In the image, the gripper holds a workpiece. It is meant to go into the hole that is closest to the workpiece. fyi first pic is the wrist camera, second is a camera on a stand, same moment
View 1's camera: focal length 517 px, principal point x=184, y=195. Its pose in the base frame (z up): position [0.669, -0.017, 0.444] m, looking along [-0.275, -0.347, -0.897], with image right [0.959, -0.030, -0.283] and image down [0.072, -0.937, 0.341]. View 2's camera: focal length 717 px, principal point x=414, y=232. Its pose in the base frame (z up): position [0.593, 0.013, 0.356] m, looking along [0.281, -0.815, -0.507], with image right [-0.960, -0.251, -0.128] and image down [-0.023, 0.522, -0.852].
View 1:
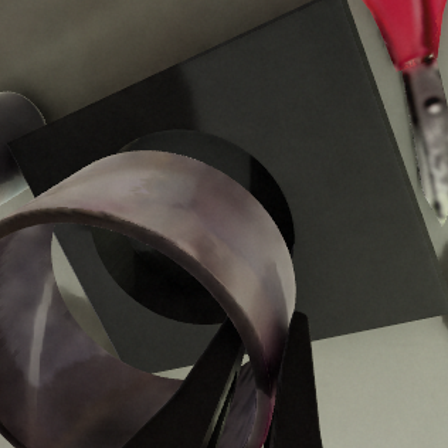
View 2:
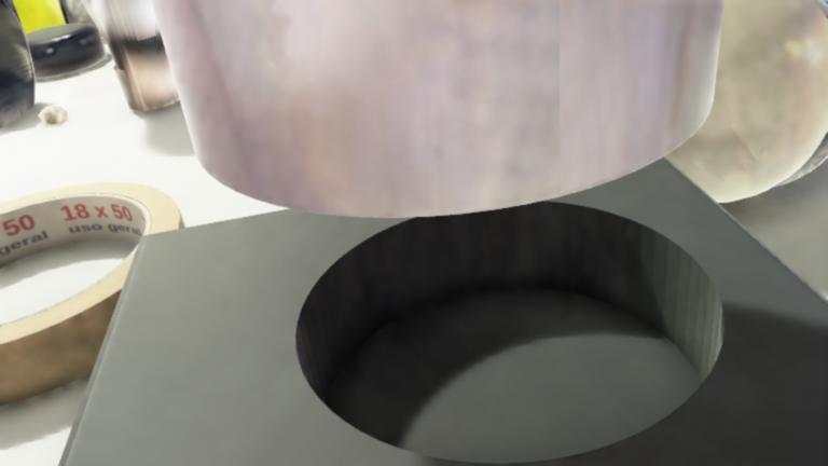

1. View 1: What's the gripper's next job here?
Move the workpiece 4.8 mm to the left and 5.8 mm toward the bottom of the picture. Then slide it straight in.
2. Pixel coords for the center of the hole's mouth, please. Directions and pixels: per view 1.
x=186, y=233
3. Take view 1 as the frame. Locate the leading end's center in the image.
x=160, y=278
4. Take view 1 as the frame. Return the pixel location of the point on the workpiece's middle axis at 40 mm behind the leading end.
x=102, y=363
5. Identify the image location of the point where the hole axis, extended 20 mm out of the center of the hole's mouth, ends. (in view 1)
x=170, y=256
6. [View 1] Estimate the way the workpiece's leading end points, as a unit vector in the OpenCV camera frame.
[0.29, -0.35, 0.89]
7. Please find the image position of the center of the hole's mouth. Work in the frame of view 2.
x=500, y=300
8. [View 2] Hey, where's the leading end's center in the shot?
x=445, y=96
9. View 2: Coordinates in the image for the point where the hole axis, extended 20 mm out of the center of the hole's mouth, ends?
x=492, y=212
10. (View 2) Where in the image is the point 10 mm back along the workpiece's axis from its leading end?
x=439, y=34
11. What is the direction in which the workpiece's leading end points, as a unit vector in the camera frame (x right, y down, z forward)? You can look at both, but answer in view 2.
[0.11, 0.86, 0.50]
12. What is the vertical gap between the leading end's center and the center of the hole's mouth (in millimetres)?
44.5 mm
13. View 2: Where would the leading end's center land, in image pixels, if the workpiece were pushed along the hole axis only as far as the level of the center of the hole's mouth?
x=470, y=316
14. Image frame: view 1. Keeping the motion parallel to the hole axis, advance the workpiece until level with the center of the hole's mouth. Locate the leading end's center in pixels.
x=198, y=220
